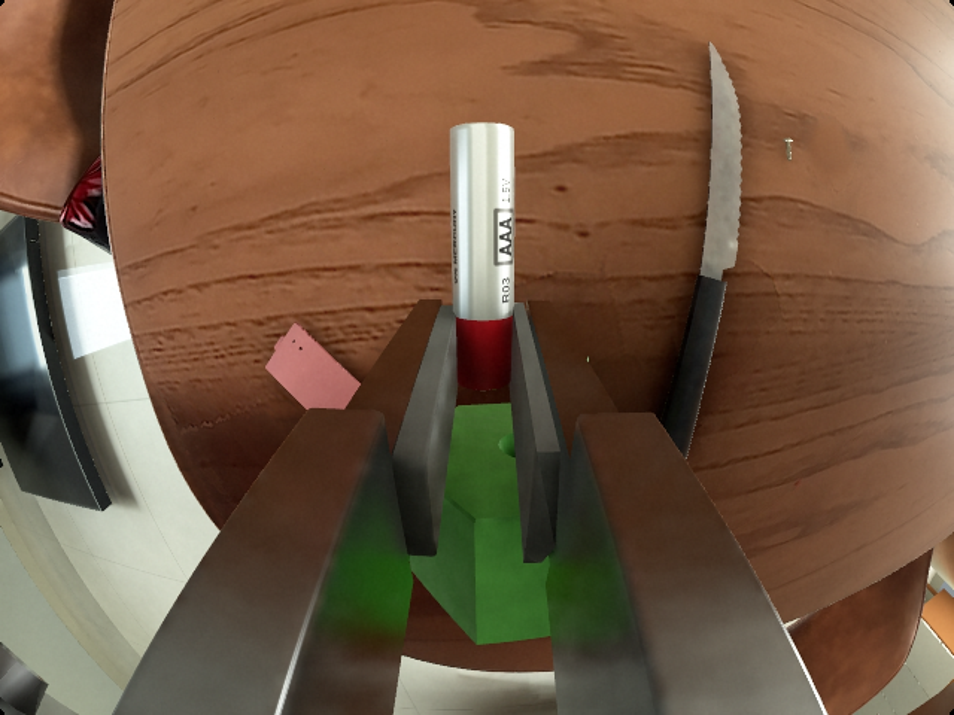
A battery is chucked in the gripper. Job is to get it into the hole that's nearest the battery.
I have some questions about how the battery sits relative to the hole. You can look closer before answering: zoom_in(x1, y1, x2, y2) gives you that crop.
zoom_in(290, 160, 690, 560)
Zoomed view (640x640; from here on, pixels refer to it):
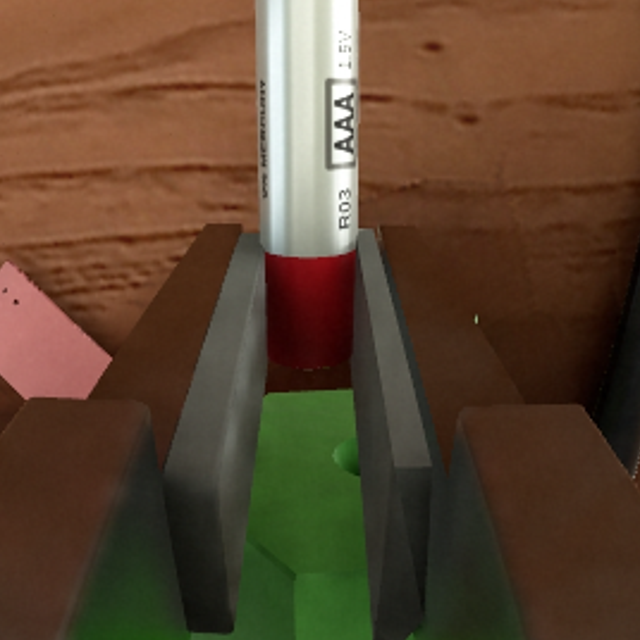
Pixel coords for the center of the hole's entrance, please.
x=383, y=455
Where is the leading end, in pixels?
x=308, y=360
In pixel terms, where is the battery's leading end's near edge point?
x=305, y=380
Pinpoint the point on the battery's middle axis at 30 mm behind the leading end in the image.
x=307, y=87
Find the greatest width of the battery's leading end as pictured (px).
90 px
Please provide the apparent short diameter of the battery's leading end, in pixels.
37 px
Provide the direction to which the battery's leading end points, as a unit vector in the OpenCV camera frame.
[0.01, 0.94, 0.35]
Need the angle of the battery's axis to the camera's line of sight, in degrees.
66°
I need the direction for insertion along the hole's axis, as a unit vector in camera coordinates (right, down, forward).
[0.01, 0.96, 0.27]
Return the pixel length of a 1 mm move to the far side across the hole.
3.5
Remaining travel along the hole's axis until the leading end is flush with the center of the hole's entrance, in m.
0.016 m
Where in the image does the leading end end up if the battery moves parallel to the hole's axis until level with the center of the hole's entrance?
x=309, y=482
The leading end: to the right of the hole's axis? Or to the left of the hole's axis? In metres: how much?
Left, 0.009 m
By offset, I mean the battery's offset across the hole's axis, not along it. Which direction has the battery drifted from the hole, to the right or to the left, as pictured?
It has drifted to the left.
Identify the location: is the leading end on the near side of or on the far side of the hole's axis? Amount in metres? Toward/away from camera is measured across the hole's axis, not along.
Near side, 0.008 m
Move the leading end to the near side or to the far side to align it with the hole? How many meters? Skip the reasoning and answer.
Far side, 0.008 m
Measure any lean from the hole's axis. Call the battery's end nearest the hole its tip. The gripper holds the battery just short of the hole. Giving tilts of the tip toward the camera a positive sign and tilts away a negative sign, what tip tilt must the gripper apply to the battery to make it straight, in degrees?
+5°
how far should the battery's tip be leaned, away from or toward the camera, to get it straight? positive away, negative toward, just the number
-5°
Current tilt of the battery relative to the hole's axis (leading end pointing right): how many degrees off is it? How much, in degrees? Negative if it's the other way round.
0
